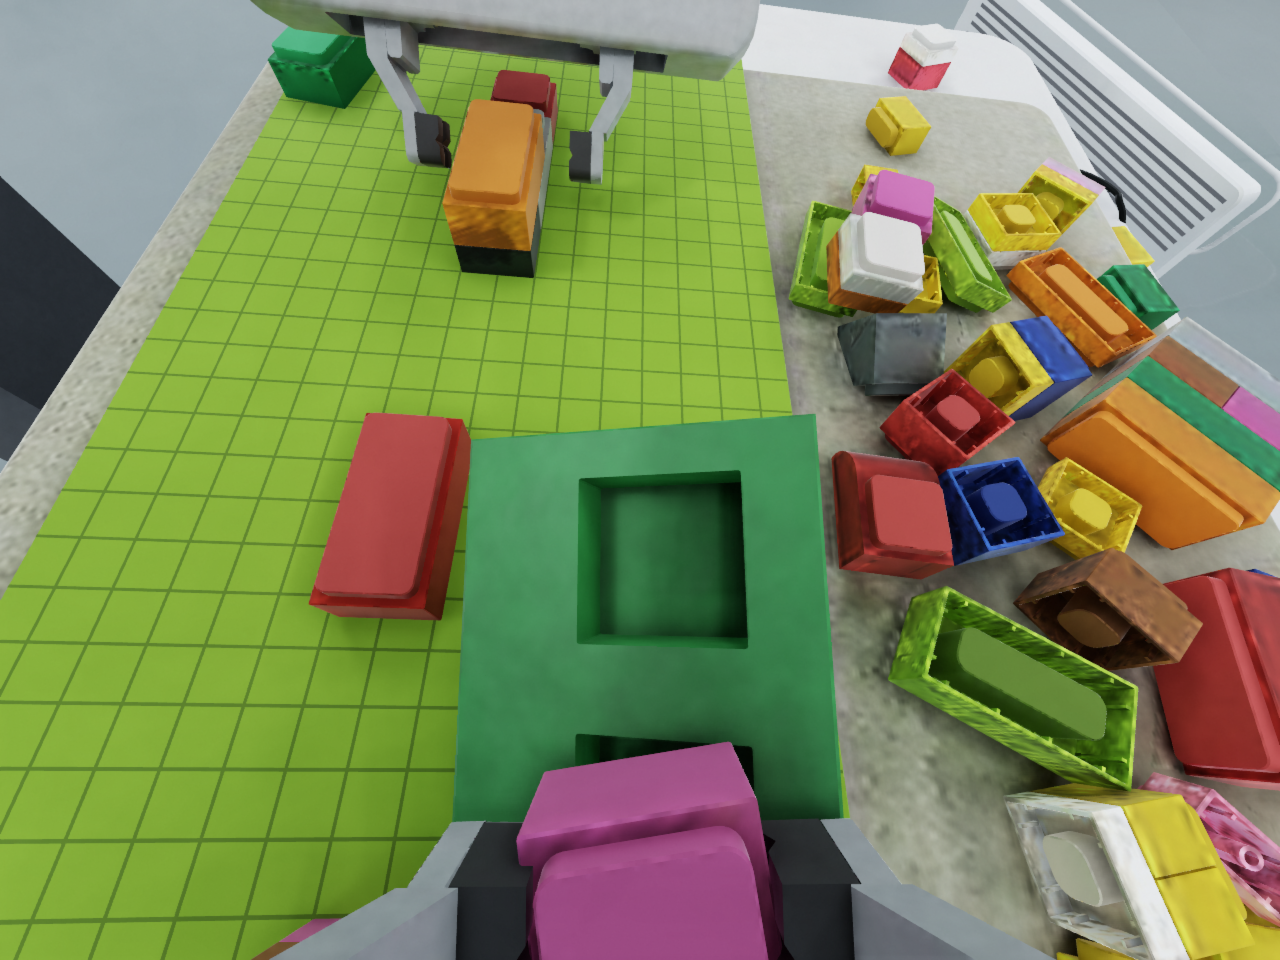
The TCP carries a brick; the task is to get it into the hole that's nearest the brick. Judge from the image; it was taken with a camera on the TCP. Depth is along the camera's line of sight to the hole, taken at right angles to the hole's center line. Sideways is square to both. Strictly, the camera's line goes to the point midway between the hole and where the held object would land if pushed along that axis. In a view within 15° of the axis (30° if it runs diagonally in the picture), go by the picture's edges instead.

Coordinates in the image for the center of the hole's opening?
(661, 839)
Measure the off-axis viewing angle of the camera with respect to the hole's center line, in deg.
28
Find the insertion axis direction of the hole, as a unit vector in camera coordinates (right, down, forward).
[0.24, 0.16, 0.96]
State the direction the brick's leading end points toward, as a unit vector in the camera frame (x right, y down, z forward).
[0.00, 0.12, 0.99]
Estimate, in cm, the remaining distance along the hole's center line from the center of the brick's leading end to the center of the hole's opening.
0.6 cm
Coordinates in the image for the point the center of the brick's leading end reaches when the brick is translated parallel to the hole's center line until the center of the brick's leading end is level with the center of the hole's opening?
(659, 838)
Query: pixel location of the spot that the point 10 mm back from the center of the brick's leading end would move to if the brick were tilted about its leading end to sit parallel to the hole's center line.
(637, 896)
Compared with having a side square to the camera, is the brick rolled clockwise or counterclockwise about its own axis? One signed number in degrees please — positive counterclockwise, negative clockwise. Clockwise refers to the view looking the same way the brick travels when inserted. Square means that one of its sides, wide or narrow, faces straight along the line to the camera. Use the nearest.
7
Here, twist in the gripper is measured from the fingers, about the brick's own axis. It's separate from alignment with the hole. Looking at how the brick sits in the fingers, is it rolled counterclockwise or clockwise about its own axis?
Counterclockwise
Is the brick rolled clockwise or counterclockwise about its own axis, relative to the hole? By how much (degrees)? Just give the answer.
8° counterclockwise
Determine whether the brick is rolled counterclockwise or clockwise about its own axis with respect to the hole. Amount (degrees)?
8° counterclockwise
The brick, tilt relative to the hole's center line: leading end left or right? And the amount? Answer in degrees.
14° left
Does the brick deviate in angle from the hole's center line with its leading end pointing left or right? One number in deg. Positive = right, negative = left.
-14
